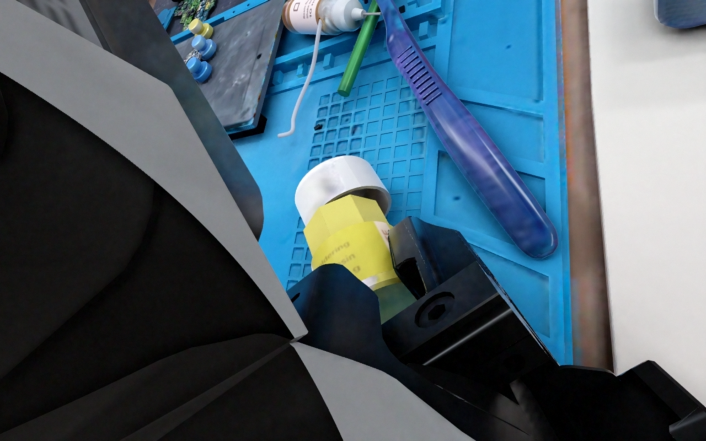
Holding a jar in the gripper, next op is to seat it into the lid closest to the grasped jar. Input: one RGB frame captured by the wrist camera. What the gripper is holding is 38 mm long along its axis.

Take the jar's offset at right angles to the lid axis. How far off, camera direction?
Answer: 3.0 mm too close to the camera.

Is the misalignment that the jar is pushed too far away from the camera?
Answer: No

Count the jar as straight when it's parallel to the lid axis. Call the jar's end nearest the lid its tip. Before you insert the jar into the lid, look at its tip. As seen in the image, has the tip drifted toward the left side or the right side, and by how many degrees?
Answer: The right side, 2.7 degrees

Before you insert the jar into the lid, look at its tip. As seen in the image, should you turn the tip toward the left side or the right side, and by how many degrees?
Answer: The left side, 2.7 degrees

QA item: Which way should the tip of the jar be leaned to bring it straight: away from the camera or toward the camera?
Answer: The tip should be leaned 6.3° toward the camera.

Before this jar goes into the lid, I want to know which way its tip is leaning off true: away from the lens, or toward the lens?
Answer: Away from the lens

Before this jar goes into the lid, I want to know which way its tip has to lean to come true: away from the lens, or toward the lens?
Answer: Toward the lens

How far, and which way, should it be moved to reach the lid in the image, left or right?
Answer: 4.0 mm right

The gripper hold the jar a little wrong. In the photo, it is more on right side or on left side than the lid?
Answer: Left side
